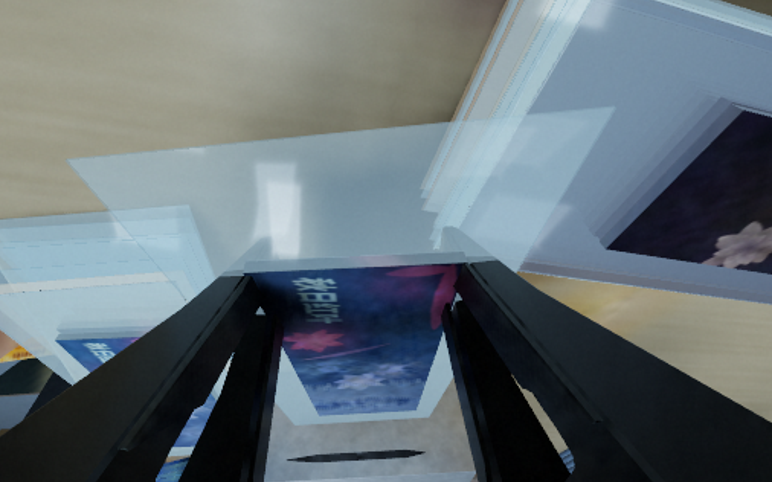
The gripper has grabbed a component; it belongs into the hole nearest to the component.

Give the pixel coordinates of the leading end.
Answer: [362, 421]

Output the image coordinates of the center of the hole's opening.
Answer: [356, 456]

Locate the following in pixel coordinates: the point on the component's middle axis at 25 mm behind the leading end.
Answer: [361, 411]

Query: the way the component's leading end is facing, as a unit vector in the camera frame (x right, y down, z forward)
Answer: [0.02, 0.71, 0.70]

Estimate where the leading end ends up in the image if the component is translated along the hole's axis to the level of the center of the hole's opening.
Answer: [362, 428]

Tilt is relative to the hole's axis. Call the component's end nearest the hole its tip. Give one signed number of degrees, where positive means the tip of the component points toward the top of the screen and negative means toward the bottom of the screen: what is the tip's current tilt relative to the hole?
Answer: 8

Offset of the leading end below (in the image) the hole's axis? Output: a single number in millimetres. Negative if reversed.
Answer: -12.8

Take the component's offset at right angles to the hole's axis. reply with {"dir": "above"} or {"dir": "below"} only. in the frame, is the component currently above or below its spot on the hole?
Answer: {"dir": "above"}
